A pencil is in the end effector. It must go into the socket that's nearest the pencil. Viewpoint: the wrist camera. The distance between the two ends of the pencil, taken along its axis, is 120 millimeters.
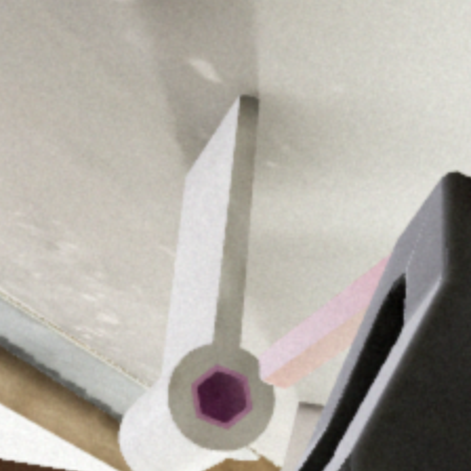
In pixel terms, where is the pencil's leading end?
(262, 378)

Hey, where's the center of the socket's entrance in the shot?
(222, 396)

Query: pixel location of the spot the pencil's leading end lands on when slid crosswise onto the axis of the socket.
(250, 376)

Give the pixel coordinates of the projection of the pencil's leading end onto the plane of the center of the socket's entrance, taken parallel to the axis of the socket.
(233, 398)

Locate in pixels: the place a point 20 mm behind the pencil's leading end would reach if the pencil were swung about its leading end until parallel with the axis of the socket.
(295, 355)

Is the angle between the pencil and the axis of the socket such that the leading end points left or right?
left

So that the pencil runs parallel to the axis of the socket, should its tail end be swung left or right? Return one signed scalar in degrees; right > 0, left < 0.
-2

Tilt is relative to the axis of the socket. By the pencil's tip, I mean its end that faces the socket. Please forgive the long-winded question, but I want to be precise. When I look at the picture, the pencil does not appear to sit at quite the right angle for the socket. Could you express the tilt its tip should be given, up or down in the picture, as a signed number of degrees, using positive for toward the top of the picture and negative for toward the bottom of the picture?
+2°

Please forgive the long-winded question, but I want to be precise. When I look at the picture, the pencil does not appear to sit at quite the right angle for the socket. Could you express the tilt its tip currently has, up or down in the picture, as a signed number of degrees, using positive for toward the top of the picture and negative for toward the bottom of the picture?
-2°

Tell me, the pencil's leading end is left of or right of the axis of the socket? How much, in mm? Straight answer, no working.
2.3 mm right
